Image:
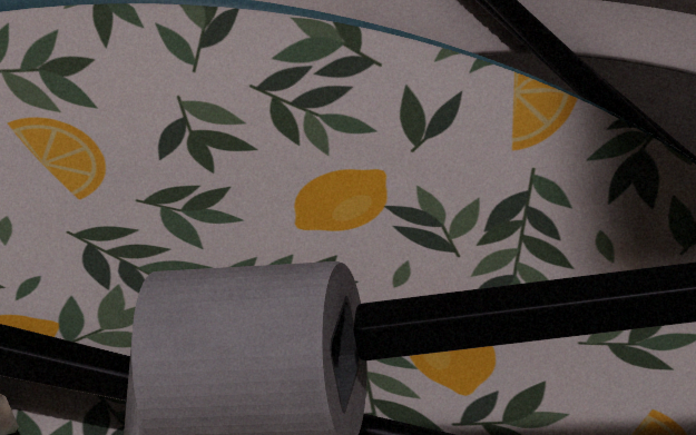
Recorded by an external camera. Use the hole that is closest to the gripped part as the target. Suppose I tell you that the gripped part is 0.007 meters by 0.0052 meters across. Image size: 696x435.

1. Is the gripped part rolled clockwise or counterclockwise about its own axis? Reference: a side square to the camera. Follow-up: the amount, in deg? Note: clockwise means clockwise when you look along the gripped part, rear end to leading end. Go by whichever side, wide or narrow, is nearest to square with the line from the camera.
27° counterclockwise

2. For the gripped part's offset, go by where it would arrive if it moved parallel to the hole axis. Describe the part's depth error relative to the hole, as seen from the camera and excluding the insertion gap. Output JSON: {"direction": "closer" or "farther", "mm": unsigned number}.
{"direction": "farther", "mm": 1.0}

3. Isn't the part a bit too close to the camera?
No

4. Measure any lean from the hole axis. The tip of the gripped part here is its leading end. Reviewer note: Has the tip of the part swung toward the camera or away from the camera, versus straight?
The tip has swung 6° toward the camera.

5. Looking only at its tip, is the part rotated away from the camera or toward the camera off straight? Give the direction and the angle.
Toward the camera, 6°

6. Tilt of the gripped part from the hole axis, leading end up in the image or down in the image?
down

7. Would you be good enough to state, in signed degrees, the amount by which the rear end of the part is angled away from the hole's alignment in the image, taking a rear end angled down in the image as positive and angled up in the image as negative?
-4°

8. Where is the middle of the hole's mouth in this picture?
(345, 354)

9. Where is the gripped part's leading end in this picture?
(356, 332)

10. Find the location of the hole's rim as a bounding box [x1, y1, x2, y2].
[330, 296, 359, 412]

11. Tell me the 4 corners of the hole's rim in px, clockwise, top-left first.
(347, 296), (359, 360), (343, 412), (330, 347)

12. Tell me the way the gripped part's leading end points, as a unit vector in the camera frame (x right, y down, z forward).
[-0.97, 0.11, 0.23]

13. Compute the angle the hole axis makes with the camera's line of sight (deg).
76

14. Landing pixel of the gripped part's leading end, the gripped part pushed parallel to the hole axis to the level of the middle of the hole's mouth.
(346, 333)
